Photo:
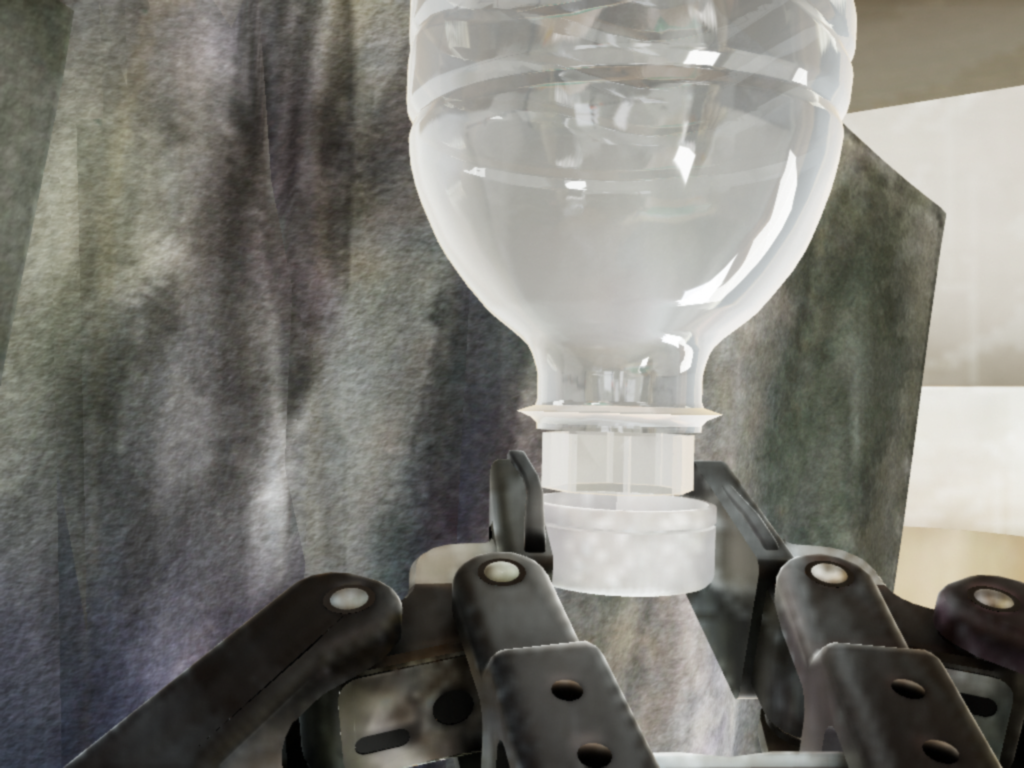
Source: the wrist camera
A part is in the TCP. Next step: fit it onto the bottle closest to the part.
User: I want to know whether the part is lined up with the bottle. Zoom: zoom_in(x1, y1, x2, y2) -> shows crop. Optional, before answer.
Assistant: zoom_in(480, 330, 770, 620)
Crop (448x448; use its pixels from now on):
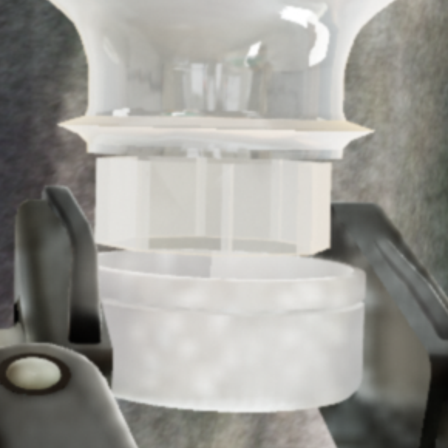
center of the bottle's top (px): (213, 245)
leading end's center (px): (219, 263)
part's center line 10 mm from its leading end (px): (216, 364)
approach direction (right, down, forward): [0.02, -1.00, 0.02]
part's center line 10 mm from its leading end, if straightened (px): (217, 364)
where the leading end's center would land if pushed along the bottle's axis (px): (219, 245)
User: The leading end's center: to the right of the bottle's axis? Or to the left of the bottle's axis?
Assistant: right
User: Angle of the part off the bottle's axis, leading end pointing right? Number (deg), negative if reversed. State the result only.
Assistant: 0.5
